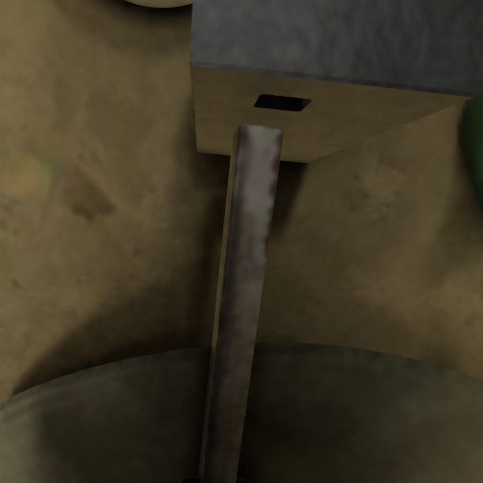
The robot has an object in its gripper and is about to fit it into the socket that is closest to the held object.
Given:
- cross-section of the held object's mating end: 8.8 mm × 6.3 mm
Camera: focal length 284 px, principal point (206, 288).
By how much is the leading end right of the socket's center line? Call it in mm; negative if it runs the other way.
-3.9
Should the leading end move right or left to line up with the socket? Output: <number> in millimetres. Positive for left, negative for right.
-3.9
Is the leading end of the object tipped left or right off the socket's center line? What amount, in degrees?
0°
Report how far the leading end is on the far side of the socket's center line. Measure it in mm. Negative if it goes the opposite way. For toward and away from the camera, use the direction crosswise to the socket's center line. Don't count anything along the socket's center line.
-1.6
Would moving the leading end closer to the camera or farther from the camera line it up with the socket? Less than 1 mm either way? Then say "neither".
Farther
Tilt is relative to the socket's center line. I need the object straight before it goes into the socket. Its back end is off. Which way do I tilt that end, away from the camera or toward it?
Away from the camera.
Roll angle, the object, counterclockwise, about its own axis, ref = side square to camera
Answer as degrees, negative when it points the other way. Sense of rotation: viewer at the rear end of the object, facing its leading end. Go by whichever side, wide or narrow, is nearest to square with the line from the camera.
-16
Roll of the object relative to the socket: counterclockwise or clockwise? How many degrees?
7° clockwise
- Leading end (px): (257, 129)
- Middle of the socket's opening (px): (281, 103)
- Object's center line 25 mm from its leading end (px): (242, 256)
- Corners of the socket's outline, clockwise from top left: (260, 93), (313, 99), (300, 112), (253, 107)
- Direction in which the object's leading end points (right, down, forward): [0.09, -0.97, -0.23]
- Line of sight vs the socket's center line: 73°
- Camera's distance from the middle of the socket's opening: 6.8 cm
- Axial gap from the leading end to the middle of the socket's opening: 5.2 mm
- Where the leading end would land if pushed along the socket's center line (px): (261, 99)
